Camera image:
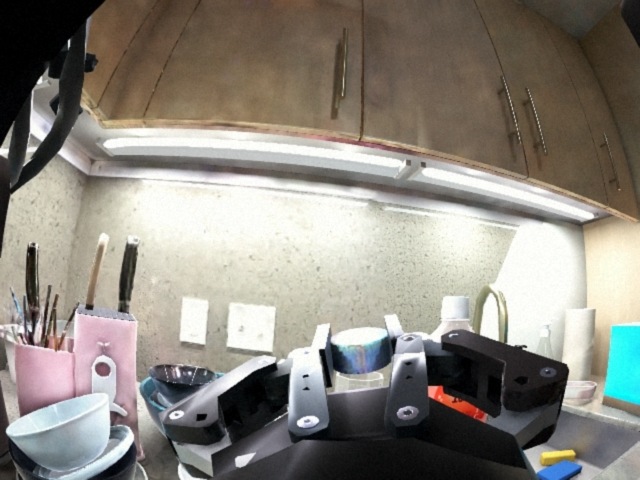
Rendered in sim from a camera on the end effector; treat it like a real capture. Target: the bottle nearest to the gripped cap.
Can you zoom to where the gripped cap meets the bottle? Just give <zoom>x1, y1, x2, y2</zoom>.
<zoom>310, 300, 410, 400</zoom>
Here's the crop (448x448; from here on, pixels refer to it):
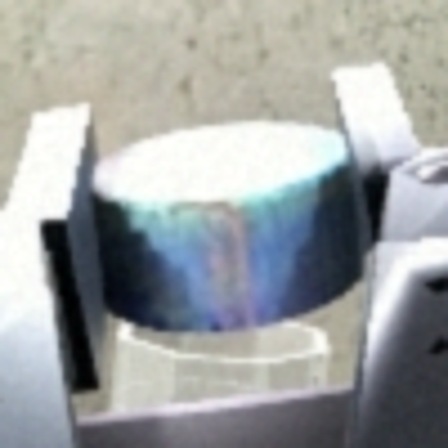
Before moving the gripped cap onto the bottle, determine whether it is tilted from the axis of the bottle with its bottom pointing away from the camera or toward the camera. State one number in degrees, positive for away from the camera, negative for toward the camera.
11.2
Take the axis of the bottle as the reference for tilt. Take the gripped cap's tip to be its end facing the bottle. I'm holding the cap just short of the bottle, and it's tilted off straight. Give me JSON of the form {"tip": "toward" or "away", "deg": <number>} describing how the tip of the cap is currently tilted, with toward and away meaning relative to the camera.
{"tip": "away", "deg": 11.2}
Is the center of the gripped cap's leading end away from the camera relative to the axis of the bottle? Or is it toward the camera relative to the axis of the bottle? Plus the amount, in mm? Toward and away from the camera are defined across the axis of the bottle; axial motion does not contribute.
Hard to tell from this view: somewhere between 8.0 mm toward and 3.0 mm away. I'd look again from closer, or from another side.
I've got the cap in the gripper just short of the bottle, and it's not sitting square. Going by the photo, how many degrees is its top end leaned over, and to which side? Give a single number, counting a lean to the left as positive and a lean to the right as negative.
10.7°
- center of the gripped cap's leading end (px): [231, 278]
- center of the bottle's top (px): [223, 334]
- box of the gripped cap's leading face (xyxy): [98, 230, 366, 335]
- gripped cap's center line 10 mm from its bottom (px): [223, 204]
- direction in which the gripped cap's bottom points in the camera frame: [0.14, 0.99, -0.04]
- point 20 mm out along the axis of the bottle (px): [237, 183]
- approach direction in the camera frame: [-0.08, 0.98, -0.20]
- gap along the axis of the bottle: 8.2 mm
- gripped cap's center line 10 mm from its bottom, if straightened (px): [238, 200]
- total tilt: 15.4°
